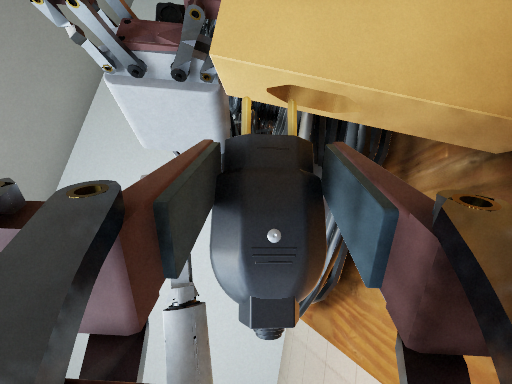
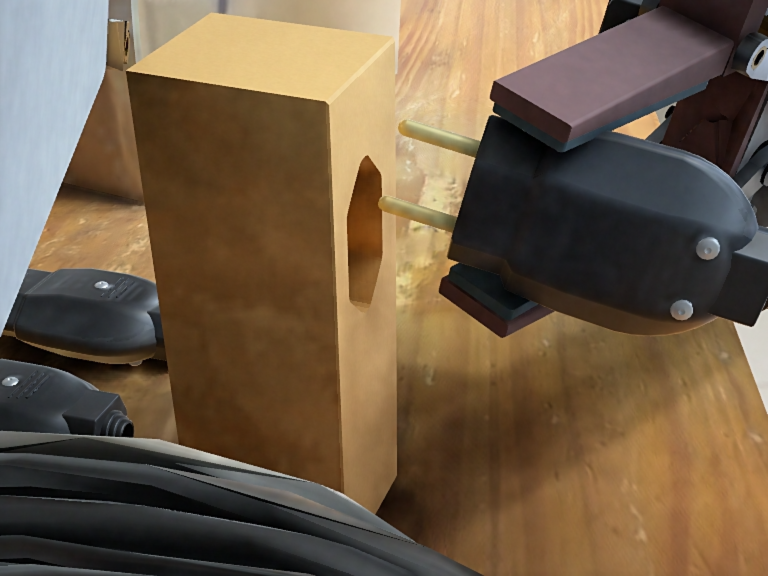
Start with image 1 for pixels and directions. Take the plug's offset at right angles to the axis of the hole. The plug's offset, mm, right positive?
-18 mm

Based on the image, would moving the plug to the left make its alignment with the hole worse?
Yes

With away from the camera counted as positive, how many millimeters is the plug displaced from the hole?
-4 mm

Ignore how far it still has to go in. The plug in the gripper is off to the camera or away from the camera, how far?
To the camera, 4 mm.

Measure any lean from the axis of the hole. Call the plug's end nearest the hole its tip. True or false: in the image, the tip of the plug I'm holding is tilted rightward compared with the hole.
False

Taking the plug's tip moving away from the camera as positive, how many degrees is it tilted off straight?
8°

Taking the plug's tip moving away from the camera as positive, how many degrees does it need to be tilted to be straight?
-8°

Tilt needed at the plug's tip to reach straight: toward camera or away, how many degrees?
Toward, 8°
